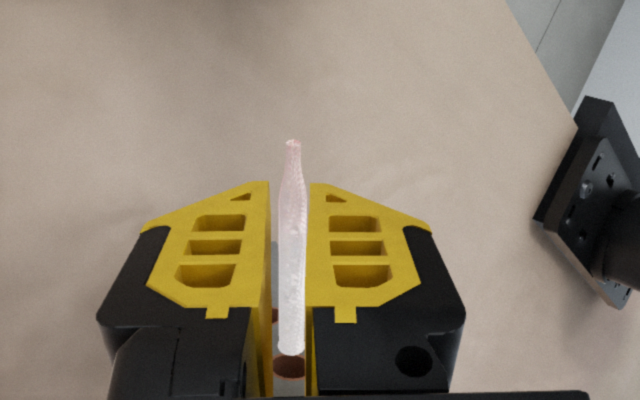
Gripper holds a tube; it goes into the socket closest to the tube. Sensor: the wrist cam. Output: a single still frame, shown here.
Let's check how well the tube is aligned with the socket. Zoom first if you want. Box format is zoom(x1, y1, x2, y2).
zoom(160, 210, 350, 400)
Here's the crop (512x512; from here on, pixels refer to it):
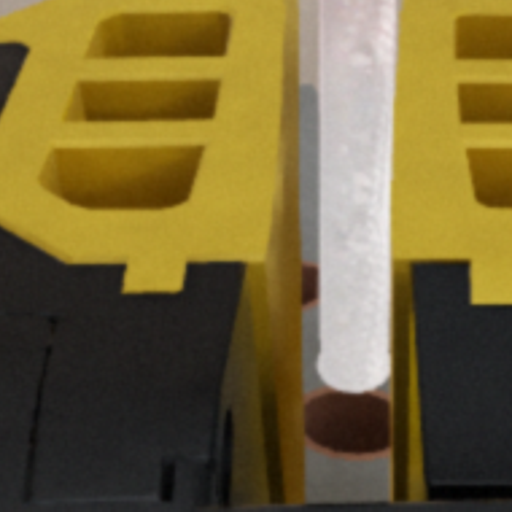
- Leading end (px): (354, 366)
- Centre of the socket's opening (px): (352, 421)
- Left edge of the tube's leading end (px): (317, 364)
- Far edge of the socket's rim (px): (355, 391)
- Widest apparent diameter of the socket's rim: 109 px
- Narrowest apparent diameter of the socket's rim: 62 px
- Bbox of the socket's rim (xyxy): [297, 390, 406, 454]
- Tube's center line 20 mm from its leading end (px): (356, 210)
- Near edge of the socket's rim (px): (349, 453)
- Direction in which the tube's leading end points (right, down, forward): [-0.03, 0.84, 0.54]
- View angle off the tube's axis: 46°
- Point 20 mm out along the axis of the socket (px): (369, 246)
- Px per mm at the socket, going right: 10.0
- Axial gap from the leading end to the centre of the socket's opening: 5 mm
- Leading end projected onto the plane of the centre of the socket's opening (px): (350, 409)
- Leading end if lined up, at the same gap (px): (356, 378)

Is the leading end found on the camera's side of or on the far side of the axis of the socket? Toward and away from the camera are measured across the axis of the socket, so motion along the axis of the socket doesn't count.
Far side

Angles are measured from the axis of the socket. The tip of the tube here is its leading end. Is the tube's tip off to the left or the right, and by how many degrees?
The right, 4°

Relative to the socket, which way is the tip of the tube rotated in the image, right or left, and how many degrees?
Right, 4 degrees

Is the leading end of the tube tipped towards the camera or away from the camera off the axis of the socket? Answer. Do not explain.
Away

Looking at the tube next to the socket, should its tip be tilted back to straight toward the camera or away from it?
Its tip should be tilted back toward the camera.
